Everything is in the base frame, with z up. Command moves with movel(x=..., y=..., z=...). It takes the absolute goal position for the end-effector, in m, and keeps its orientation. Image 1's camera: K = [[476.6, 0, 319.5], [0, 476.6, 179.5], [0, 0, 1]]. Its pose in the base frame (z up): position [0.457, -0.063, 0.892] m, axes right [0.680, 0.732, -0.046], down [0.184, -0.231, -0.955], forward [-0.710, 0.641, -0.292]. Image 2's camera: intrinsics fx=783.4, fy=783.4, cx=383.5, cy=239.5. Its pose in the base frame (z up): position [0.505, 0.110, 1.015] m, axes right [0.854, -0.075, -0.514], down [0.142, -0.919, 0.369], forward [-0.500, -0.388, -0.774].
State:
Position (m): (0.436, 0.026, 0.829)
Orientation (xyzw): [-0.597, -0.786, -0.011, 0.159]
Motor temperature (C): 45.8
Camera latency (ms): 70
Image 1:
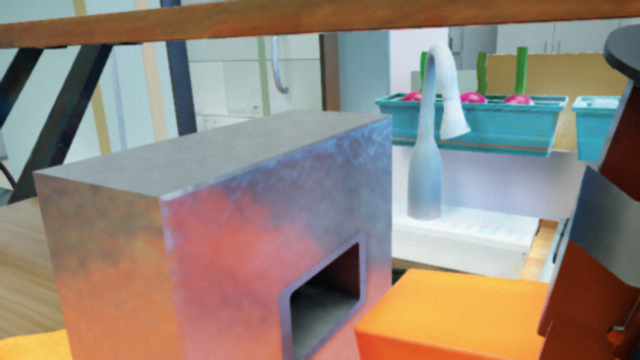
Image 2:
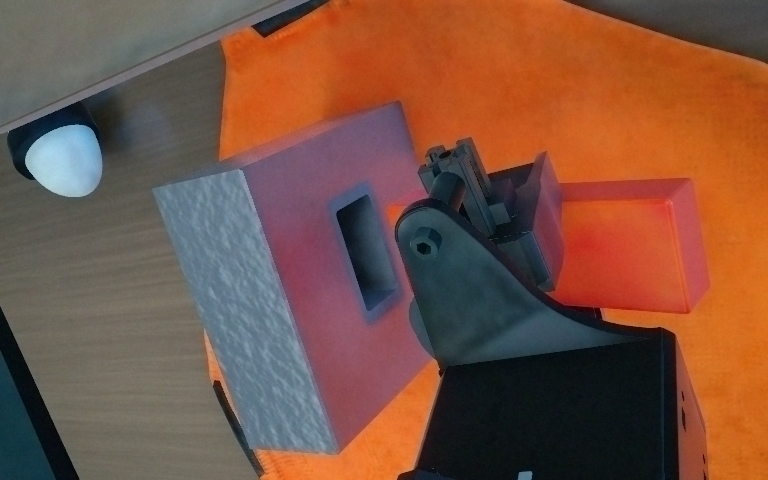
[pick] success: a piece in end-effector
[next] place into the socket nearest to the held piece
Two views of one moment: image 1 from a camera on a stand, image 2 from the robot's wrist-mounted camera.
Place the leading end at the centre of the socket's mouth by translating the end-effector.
movel(x=0.421, y=0.021, z=0.831)

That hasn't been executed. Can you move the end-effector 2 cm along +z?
movel(x=0.436, y=0.026, z=0.849)
